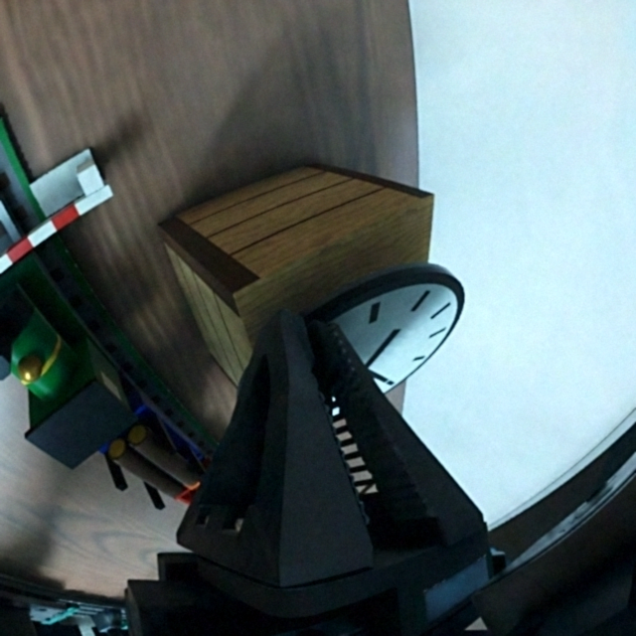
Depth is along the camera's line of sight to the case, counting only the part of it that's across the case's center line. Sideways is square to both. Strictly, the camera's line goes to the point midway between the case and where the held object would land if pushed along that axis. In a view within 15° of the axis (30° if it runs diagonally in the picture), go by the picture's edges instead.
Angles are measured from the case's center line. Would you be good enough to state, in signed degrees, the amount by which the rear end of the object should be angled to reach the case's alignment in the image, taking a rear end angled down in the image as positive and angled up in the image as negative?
-20°
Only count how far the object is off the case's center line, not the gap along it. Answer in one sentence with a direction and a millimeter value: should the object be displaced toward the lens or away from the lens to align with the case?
It should be displaced 25.6 mm away from the lens.
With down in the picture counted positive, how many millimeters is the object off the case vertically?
14.4 mm
